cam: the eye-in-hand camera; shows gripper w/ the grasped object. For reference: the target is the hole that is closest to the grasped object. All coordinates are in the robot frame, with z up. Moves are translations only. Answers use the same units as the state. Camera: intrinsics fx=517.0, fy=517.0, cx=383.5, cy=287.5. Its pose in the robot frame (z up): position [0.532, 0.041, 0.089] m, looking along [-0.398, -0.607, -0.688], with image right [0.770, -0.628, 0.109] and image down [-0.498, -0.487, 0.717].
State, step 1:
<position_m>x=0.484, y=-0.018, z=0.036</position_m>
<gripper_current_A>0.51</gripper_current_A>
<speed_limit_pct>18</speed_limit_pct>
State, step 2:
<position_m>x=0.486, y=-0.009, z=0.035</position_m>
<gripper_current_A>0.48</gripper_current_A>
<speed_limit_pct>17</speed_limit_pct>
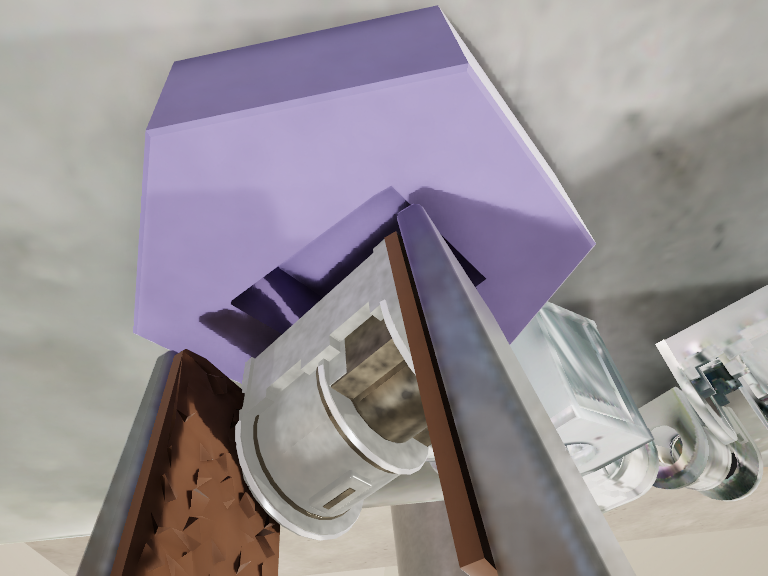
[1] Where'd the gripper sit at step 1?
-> x=0.484, y=-0.018, z=0.036
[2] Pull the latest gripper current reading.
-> 0.48 A
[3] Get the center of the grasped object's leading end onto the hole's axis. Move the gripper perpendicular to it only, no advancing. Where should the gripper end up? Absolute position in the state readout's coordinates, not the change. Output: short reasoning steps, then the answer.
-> Now at x=0.486, y=-0.009, z=0.035
Move by x=0.005, y=0.007, z=0.000
x: 0.486 + 0.005 = 0.491
y: -0.009 + 0.007 = -0.002
z: 0.035 + 0.000 = 0.035
Final answer: x=0.491, y=-0.002, z=0.035
